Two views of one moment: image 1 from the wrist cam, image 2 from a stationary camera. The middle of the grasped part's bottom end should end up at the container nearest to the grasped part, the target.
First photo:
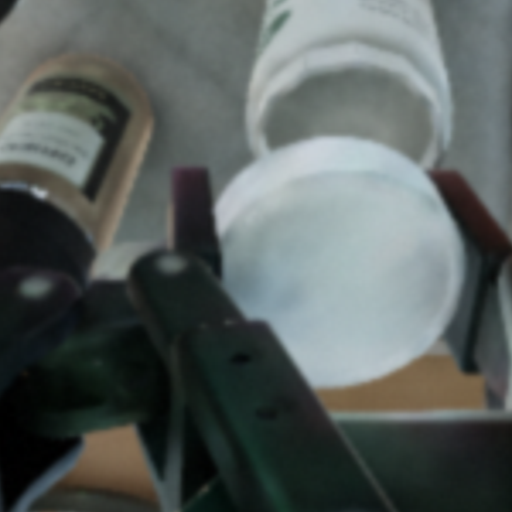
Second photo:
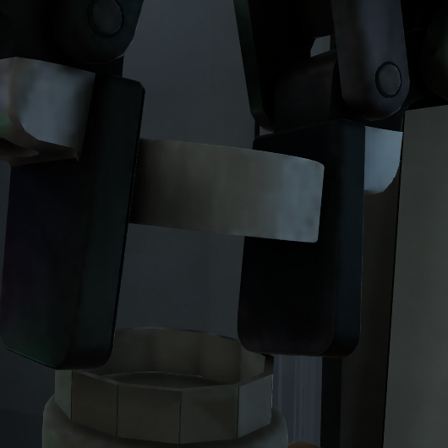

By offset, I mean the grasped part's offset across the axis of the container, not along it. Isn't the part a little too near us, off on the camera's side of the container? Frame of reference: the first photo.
No

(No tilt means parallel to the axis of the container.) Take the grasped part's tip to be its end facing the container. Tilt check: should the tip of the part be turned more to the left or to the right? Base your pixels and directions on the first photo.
right

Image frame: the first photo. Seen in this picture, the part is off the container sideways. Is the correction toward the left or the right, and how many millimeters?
Toward the right, 4 mm

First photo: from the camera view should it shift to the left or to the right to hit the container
to the right

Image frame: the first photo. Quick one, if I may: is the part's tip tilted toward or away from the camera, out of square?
Away

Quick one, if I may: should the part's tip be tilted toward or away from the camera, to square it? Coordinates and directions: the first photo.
Toward

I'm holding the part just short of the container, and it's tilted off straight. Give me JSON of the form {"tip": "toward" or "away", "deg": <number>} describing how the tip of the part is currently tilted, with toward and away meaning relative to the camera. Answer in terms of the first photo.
{"tip": "away", "deg": 3}
